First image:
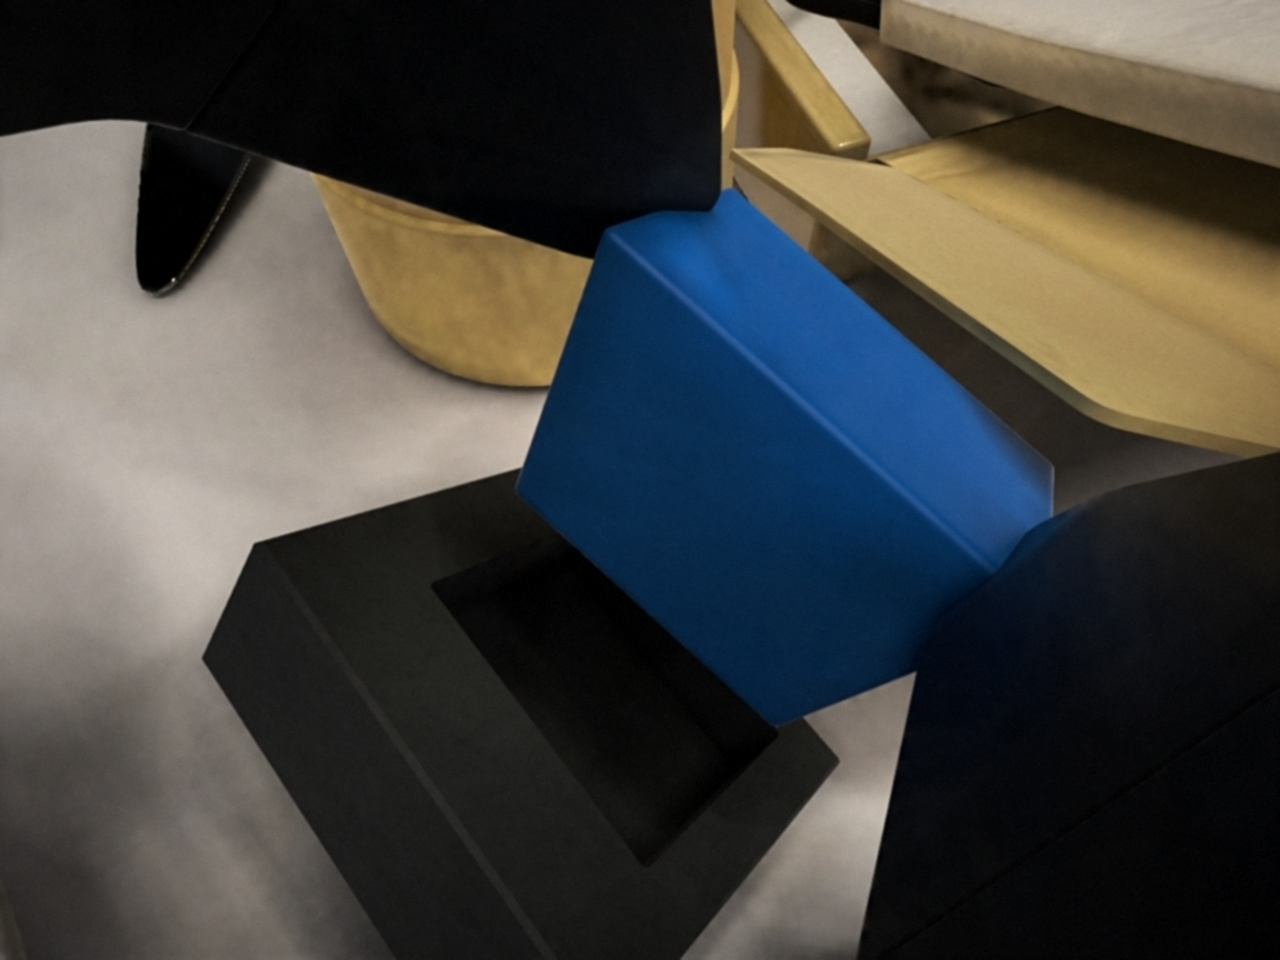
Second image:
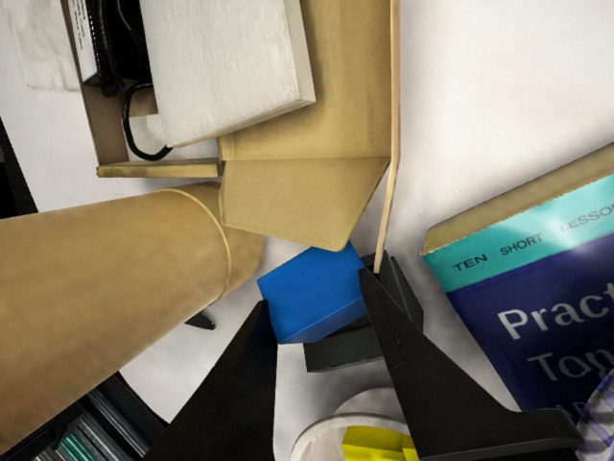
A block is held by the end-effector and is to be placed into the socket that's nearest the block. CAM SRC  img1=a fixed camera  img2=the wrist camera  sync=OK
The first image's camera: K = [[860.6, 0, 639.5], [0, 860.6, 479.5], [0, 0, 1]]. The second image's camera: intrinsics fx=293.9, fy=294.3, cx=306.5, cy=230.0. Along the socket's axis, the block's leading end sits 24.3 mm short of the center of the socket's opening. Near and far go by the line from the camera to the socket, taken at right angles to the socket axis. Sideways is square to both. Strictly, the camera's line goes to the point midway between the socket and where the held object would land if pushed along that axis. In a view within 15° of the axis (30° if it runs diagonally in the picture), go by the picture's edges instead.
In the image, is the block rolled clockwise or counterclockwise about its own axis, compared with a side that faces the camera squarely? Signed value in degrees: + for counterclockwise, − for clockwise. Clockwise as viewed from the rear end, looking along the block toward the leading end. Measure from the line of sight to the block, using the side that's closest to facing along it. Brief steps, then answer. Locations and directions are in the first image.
Across its leading end, its midline runs from [583, 435] to [815, 644]
Square to the camera, that would run from [586, 432] to [813, 648]
So it's rolled about 3° counterclockwise
Answer: 3

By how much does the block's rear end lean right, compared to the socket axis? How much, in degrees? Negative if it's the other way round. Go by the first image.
1

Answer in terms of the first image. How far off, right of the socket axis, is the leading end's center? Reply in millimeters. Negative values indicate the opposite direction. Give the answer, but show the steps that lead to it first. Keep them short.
Leading end at [698, 538], socket at [616, 664]
Gap along the axis ≈ 24.3 mm
Pushed straight in, it lands at [595, 653]
Its miss has a component of 23.2 px left
Scale that way ≈ 7.58 px/mm
Offset = 23.2 / 7.58 = 3.1 mm
Answer: -3.1

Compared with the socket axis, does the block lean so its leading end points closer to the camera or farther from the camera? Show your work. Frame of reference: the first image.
Leading end at [698, 538]
20 mm back along its center line: [807, 423]
If it were straight, that would be at [805, 419]
The difference has a component of 2.0 px closer to the camera
At about 3.73 px/mm, that's 2.0 / 3.73 = 0.5 mm
Its rear end leans asin(0.5 / 20) = 1° that way, so its leading end points farther from the camera
Answer: Farther

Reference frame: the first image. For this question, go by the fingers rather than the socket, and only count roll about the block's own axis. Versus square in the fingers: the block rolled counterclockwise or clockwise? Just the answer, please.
Counterclockwise

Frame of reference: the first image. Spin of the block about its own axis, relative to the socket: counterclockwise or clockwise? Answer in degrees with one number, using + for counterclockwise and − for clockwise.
14

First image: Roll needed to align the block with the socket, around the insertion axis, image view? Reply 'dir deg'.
cw 14

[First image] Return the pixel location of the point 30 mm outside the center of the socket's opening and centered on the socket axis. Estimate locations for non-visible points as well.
[750, 521]

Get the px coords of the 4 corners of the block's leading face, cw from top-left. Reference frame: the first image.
[507, 490], [640, 392], [846, 575], [775, 734]

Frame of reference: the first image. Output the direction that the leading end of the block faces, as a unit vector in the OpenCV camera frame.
[-0.53, 0.64, 0.56]

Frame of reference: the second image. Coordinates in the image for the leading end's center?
[331, 296]

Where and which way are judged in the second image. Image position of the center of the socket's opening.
[348, 301]

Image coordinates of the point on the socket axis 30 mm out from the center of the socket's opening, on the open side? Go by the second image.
[331, 289]

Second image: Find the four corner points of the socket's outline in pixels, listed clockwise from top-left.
[312, 283], [374, 264], [392, 321], [322, 338]

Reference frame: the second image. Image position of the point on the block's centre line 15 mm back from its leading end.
[321, 290]

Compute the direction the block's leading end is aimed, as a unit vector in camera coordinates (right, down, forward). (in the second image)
[0.38, 0.39, 0.84]

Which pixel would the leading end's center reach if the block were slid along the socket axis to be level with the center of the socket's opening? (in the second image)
[345, 305]

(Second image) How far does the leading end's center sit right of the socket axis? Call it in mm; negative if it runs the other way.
-2.4

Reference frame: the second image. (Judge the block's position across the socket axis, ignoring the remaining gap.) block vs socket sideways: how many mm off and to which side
2.4 mm, left
